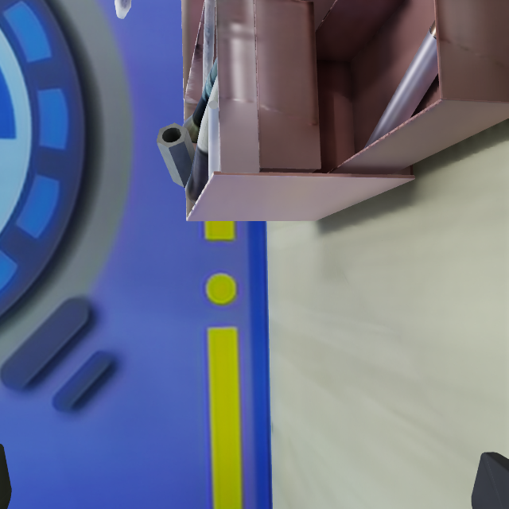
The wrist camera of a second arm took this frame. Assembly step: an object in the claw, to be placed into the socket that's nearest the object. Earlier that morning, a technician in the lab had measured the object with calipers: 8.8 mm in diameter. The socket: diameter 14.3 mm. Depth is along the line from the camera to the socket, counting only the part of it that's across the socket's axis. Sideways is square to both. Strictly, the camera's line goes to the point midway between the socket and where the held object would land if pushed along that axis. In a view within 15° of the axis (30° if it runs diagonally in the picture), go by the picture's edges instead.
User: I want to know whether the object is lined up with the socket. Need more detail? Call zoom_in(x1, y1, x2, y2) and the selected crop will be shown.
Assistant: zoom_in(40, 0, 270, 230)
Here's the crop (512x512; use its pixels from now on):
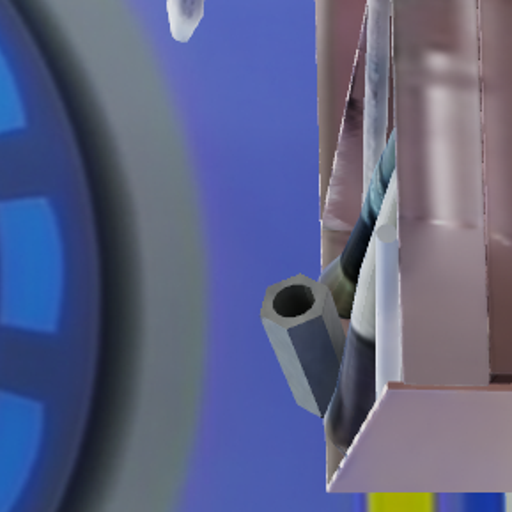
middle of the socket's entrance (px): [293, 300]
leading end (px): [180, 37]
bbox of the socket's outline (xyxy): [272, 284, 315, 317]
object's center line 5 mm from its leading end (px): [183, 18]
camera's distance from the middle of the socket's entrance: 37.3 cm
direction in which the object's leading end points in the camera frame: [-0.34, 0.56, 0.75]
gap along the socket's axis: 95 mm
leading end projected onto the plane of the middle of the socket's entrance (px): [283, 300]
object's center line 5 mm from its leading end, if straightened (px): [173, 19]

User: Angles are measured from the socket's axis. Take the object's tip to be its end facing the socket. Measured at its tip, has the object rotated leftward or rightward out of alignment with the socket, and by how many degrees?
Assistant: Leftward, 28°

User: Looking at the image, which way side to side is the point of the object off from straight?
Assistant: Left

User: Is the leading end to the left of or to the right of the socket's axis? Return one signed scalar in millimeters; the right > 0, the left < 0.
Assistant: -3

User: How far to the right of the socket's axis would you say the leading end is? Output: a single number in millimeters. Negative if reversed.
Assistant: -3

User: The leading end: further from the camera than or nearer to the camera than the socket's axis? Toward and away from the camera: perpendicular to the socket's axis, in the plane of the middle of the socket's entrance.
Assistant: further

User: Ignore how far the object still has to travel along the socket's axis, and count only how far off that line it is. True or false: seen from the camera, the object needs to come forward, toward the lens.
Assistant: True
